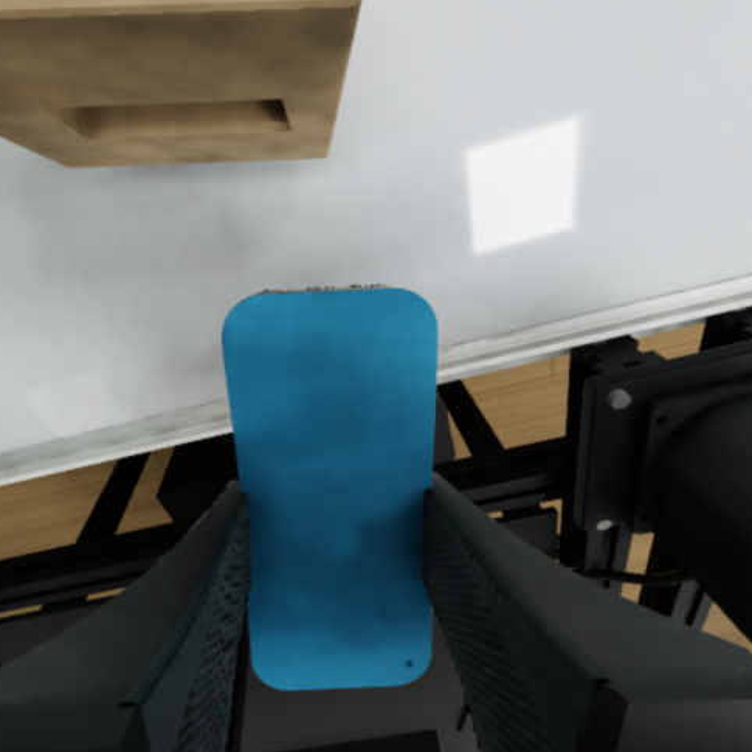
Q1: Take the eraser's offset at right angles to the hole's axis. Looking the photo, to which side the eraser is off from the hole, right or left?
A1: Right
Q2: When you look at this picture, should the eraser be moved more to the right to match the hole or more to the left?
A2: left
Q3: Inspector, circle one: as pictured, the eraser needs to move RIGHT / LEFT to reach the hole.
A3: Left
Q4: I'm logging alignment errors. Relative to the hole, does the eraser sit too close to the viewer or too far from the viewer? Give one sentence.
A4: It sits too close to the viewer.
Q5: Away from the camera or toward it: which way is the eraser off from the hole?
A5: toward
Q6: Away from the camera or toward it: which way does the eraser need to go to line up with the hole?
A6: away
